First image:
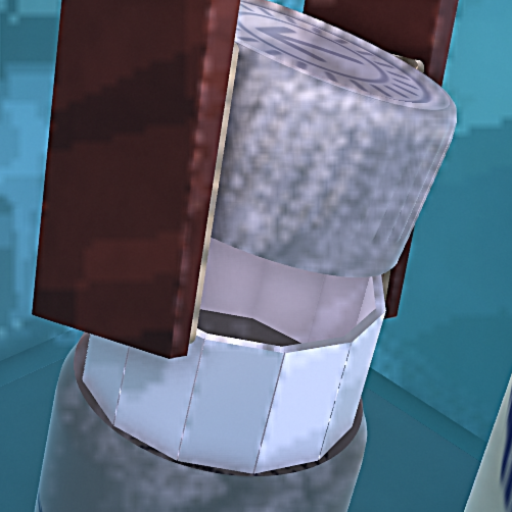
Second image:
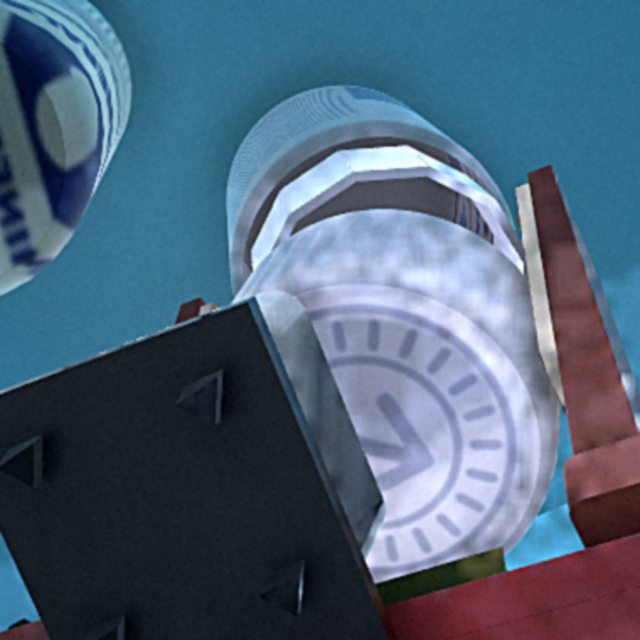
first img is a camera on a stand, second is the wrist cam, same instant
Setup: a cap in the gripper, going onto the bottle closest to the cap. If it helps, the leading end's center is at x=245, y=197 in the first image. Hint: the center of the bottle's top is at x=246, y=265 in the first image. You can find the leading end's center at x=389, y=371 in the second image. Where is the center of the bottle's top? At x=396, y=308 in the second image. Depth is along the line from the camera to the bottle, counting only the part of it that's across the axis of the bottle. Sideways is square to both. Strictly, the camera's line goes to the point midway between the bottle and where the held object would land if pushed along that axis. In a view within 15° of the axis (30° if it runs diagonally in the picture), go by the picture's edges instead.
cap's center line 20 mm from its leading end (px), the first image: x=299, y=70
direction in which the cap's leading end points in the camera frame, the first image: [-0.37, 0.89, 0.28]
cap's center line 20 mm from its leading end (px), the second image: x=370, y=432
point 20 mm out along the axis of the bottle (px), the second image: x=418, y=349
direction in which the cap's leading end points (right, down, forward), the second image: [0.16, -0.36, 0.92]
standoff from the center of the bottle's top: 7 mm
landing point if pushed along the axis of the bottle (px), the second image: x=382, y=356
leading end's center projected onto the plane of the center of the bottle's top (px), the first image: x=236, y=237

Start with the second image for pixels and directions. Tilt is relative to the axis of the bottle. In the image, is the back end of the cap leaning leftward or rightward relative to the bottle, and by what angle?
Leftward, 15°

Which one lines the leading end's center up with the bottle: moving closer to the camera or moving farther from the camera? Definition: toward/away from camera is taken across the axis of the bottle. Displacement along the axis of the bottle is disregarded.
closer

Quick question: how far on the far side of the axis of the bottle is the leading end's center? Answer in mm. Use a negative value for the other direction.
6

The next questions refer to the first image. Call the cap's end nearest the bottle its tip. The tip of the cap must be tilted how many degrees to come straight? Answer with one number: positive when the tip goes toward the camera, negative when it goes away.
-12°

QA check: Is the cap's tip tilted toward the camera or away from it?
The tip is tilted 12° toward the camera.
